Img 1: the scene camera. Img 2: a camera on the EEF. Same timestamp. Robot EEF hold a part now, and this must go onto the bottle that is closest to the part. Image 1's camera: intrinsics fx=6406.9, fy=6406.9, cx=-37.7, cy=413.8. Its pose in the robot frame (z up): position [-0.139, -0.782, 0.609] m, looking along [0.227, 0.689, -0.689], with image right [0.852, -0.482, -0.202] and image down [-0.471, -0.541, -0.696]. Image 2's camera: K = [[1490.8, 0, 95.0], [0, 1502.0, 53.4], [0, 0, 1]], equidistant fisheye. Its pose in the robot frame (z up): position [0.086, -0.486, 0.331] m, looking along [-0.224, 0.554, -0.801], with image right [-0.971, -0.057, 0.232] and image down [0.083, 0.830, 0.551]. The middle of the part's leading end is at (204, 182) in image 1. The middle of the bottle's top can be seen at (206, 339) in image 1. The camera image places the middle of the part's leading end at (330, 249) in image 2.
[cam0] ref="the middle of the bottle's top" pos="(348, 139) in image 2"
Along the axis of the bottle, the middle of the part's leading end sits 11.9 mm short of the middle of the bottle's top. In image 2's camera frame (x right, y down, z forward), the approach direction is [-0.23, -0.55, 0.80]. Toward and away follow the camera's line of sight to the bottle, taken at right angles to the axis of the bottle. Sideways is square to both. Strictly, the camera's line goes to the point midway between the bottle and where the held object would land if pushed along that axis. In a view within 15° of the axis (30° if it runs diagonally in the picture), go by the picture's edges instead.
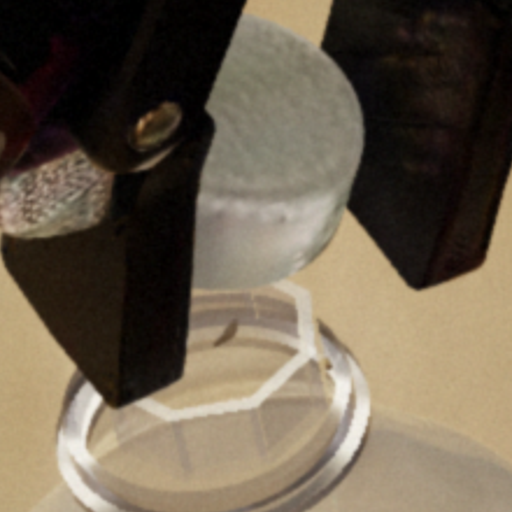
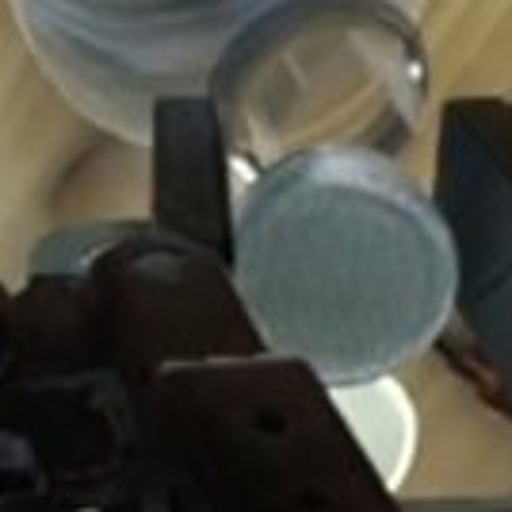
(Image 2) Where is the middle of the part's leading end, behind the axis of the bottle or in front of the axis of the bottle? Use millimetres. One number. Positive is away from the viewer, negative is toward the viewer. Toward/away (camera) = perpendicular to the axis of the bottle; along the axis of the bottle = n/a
2
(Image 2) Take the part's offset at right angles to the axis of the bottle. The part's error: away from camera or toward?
Away from the camera.
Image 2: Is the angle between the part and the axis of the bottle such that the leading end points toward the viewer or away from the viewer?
Away
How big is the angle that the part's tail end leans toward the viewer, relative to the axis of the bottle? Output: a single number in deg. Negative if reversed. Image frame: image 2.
18
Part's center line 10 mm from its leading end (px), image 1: (217, 110)
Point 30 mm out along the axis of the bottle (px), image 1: (147, 102)
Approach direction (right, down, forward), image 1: [0.20, 0.70, 0.69]
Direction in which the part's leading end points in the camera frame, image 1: [-0.09, 0.62, 0.78]
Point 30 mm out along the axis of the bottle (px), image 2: (449, 309)
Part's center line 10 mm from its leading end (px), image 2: (347, 291)
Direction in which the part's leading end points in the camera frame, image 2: [-0.05, -0.34, 0.94]
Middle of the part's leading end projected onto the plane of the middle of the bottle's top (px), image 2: (295, 185)
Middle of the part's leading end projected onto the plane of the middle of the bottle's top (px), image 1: (226, 274)
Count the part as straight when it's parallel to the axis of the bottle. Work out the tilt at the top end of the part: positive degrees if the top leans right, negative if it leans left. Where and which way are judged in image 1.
+16°
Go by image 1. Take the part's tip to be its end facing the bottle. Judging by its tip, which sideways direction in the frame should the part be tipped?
Right
